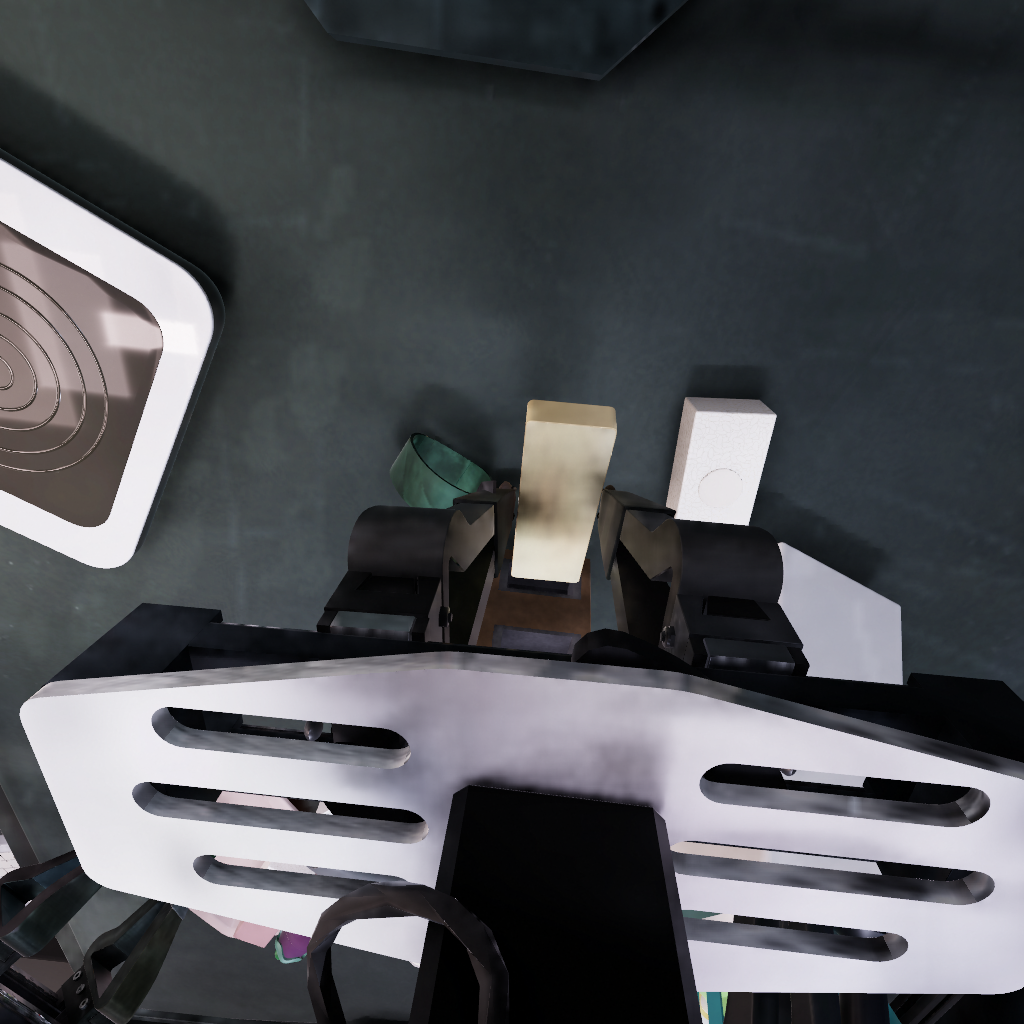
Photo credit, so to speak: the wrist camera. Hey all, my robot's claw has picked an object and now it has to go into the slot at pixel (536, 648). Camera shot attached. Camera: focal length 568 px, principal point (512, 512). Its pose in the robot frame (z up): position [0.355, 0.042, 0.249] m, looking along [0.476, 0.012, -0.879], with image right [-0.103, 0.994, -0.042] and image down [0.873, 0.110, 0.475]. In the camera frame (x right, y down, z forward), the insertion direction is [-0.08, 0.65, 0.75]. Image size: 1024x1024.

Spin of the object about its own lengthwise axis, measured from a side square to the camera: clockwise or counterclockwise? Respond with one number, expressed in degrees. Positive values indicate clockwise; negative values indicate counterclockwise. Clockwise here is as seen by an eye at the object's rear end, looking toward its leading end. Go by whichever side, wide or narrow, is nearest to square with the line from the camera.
-6

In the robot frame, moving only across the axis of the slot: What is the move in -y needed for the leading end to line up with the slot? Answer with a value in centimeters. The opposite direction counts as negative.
-0.2

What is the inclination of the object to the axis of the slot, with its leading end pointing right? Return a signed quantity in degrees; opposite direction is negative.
1

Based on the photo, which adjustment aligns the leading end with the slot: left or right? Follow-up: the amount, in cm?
Right, 0.4 cm

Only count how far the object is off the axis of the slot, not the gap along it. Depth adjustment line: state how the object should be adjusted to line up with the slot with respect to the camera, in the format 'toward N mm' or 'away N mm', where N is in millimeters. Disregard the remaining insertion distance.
toward 12 mm

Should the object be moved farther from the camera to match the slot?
No

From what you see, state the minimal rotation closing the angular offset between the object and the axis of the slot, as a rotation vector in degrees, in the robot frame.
[0, 0, -1]

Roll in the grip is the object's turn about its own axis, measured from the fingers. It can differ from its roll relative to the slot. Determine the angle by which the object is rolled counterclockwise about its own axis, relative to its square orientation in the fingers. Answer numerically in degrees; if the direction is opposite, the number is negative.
1

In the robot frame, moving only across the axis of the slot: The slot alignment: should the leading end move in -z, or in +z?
+z

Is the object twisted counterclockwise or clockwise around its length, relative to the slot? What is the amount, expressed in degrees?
0°

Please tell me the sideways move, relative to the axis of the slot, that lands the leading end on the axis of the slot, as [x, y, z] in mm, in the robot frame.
[4.4, 1.7, 12.0]
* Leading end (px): (545, 569)
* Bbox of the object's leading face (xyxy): [511, 556, 578, 583]
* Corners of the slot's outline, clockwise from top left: (502, 628), (572, 637), (572, 668), (499, 660)
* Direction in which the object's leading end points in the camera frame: [-0.06, 0.66, 0.75]
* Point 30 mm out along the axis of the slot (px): (545, 610)
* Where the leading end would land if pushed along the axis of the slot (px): (534, 620)
